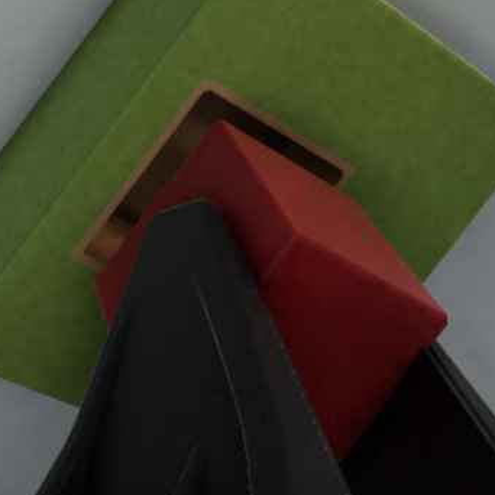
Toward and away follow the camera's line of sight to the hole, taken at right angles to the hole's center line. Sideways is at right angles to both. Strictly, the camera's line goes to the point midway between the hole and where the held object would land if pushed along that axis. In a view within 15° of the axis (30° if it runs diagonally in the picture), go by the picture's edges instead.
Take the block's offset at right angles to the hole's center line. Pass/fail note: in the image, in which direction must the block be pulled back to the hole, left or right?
Right
